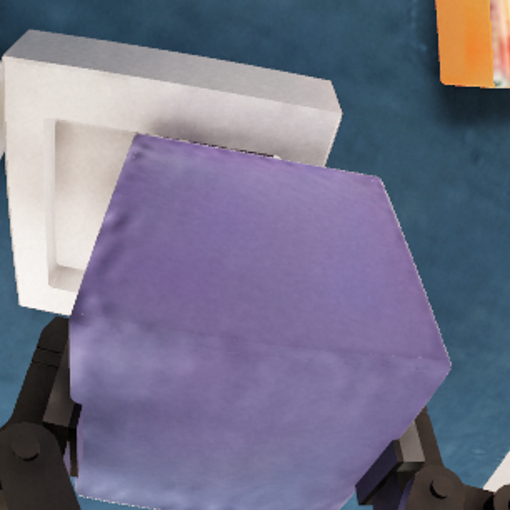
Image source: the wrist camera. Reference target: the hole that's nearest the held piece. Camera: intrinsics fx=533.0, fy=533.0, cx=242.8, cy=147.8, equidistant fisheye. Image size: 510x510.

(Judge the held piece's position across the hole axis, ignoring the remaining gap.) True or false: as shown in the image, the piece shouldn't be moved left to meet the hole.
False
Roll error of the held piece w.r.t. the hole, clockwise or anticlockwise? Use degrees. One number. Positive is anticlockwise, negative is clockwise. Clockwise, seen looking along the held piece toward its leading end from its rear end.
-1
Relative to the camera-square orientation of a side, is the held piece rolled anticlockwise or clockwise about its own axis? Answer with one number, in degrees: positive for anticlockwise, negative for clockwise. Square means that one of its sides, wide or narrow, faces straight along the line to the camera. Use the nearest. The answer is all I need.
-11
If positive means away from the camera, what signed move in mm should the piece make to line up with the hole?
+4.6 mm
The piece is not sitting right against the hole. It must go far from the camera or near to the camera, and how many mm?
Far from the camera, by 4.6 mm.
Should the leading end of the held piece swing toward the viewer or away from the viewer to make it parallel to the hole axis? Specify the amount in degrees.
4 degrees toward
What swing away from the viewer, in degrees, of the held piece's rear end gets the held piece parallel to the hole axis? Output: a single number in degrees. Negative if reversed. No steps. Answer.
4
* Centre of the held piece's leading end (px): (236, 254)
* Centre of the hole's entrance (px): (149, 231)
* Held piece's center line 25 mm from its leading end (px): (235, 312)
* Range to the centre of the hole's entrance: 17.6 cm
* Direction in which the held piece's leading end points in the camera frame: [0.00, -0.47, 0.88]
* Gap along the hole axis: 11.3 mm
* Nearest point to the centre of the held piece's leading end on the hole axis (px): (144, 255)
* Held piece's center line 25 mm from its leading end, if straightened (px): (236, 316)
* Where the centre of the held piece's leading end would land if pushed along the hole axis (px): (236, 230)
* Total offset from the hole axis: 28.6 mm
